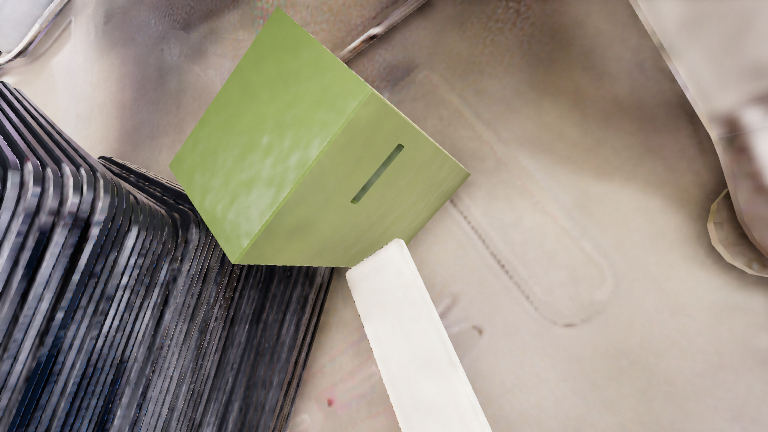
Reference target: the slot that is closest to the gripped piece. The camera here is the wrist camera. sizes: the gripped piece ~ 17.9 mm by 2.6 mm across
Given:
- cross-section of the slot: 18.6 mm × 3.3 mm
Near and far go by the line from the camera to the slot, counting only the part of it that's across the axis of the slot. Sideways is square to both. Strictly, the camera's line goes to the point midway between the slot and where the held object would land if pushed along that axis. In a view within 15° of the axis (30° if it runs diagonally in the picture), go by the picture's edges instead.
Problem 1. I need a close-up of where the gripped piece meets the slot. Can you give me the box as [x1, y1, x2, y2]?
[210, 52, 590, 432]
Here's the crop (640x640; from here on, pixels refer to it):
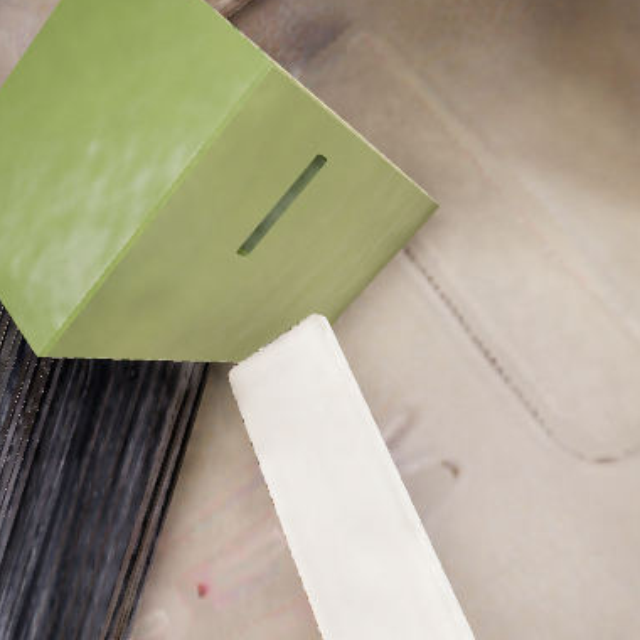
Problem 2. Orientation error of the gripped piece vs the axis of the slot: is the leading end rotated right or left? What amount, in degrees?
Right, 17 degrees
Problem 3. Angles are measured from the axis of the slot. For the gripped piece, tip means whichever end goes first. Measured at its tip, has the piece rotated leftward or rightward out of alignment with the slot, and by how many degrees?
Rightward, 17°
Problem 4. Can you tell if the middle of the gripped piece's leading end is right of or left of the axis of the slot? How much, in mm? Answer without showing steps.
Left, 14 mm
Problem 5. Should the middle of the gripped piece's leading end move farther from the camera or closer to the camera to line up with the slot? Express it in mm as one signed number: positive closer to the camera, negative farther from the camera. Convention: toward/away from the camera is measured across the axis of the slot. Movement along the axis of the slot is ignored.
9
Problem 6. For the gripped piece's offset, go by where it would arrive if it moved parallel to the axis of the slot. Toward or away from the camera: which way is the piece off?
Away from the camera
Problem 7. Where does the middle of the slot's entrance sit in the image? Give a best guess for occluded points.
(281, 206)
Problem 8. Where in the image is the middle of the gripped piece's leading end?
(273, 342)
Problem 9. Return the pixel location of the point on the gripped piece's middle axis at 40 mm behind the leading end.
(389, 624)
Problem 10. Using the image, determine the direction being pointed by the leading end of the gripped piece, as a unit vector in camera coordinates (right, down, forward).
[-0.36, -0.80, 0.47]
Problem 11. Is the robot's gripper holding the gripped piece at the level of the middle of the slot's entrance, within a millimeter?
No
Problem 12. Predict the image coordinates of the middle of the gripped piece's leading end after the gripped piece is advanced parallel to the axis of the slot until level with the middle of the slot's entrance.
(230, 293)
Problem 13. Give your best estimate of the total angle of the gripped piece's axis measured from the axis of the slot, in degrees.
17 degrees
